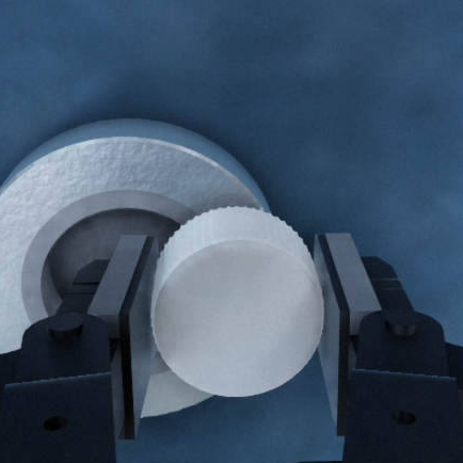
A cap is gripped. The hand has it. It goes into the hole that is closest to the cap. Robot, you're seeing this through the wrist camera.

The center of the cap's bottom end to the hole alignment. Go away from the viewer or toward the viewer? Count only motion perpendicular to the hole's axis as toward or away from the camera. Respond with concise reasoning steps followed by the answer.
Leading end at x=234, y=283, hole at x=128, y=287
Gap along the axis ≈ 7.3 mm
Pushed straight in, it lands at x=233, y=266
Its miss has a component of 22.4 px toward the viewer
Scale that way ≈ 4.26 px/mm
Offset = 22.4 / 4.26 = 5.3 mm
=> Away

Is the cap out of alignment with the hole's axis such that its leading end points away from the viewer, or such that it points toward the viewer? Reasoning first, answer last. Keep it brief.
If it were straight, the cap would be seen about 28° from end-on
It's seen about 23° from end-on
Its back end leans 28 - 23 = 5° toward the viewer, so its leading end points away from the viewer
=> Away
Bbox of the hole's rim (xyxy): [40, 208, 214, 361]
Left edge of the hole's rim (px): x=40, y=286
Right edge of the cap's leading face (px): x=315, y=284
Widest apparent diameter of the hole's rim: 174 px
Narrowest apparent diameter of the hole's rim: 153 px
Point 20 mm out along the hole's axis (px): x=120, y=339
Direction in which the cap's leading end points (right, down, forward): [-0.07, -0.21, 0.97]
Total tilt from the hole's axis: 6°
